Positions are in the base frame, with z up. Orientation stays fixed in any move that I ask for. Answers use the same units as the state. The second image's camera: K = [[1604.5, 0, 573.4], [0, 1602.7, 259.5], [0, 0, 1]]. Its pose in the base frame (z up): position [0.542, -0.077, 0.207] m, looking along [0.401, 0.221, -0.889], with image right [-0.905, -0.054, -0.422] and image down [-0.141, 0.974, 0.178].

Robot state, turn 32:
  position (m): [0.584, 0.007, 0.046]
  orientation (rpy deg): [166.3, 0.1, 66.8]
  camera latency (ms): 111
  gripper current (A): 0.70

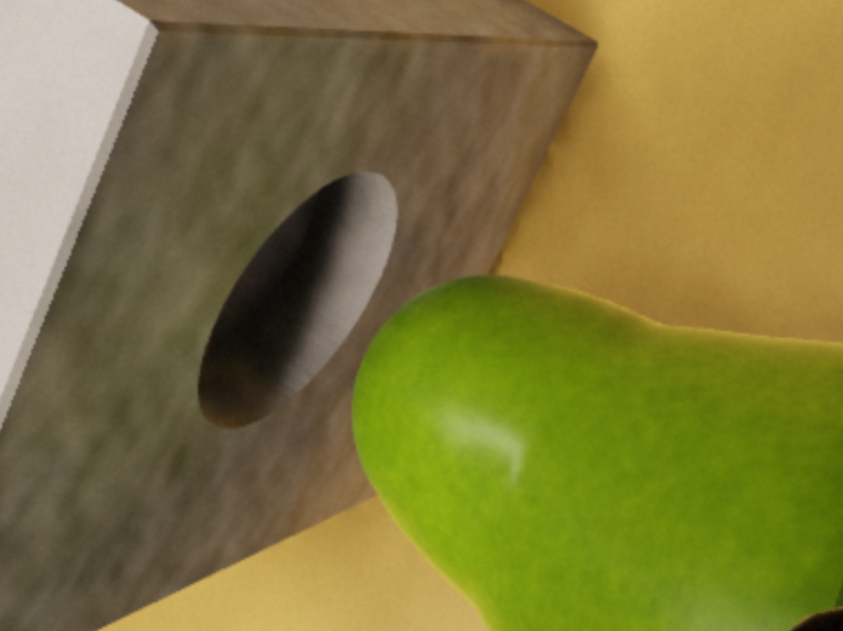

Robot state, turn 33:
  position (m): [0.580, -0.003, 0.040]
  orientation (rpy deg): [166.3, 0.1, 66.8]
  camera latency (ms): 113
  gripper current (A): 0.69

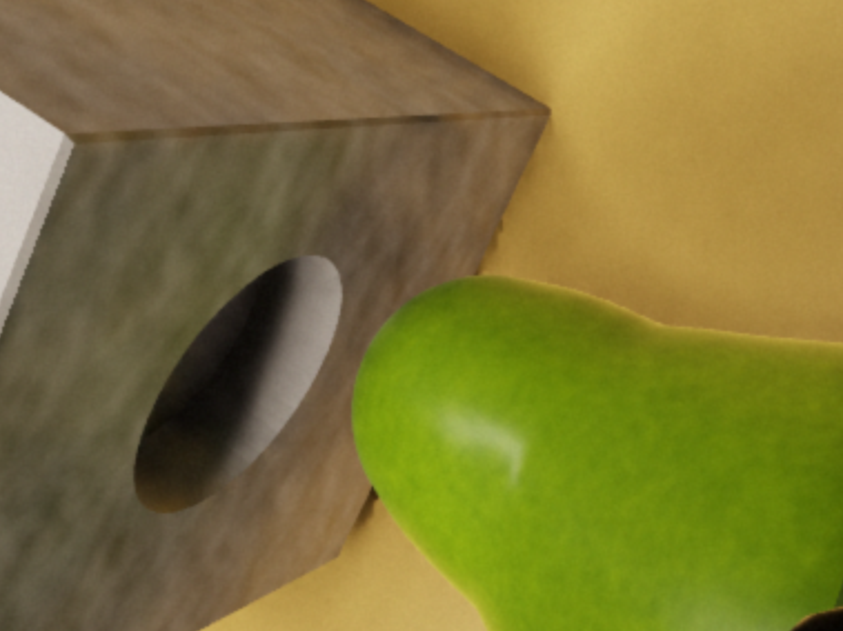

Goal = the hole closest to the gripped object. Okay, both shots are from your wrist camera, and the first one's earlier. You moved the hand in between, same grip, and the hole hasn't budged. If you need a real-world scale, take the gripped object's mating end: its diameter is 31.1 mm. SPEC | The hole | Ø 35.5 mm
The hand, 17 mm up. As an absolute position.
[0.580, -0.003, 0.057]
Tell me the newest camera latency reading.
113 ms
